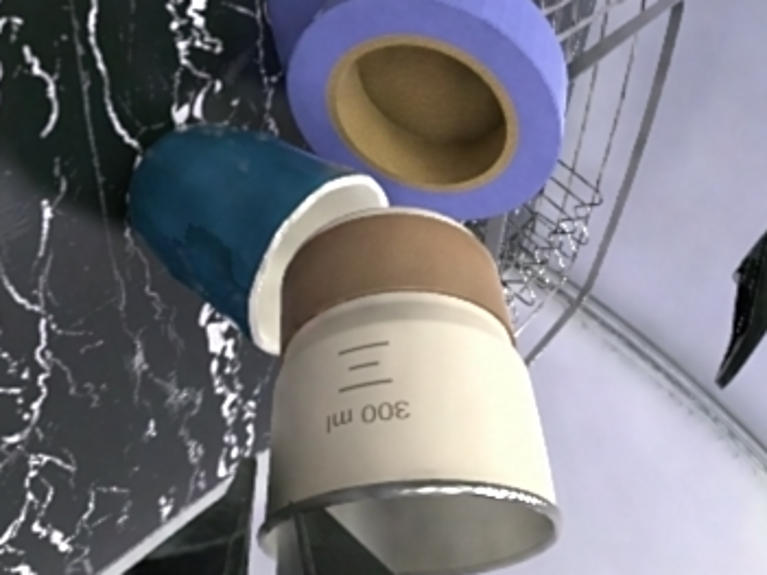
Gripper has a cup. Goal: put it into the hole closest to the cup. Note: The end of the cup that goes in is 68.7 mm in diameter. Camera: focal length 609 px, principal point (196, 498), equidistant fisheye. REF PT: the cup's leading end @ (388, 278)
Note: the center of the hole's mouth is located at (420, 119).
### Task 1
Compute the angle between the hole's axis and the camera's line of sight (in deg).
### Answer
37.1°

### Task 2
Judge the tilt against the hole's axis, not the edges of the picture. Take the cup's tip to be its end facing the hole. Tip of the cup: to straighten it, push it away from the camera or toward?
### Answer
Toward

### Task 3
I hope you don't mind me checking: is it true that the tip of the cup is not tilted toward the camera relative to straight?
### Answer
Yes

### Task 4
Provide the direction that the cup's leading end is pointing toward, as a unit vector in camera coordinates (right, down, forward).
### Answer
[0.07, -0.94, 0.34]

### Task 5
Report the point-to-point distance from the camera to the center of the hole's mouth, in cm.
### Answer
26.3 cm

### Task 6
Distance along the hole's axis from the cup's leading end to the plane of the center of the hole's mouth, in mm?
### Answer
89.0 mm

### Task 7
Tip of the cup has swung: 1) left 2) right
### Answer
1

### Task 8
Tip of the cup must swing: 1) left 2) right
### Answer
2

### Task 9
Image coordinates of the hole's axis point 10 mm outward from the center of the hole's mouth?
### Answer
(414, 132)

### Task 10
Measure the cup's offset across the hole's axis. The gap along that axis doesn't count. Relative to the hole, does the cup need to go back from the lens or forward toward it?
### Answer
Back from the lens, 3.9 mm.

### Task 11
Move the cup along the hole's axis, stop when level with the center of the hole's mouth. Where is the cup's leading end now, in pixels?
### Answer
(444, 121)

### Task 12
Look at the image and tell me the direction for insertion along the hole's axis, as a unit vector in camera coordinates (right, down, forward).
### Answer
[0.42, -0.88, 0.20]

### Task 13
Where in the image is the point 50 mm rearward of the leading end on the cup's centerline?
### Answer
(403, 419)

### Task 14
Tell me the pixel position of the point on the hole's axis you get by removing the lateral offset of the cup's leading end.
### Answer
(358, 273)
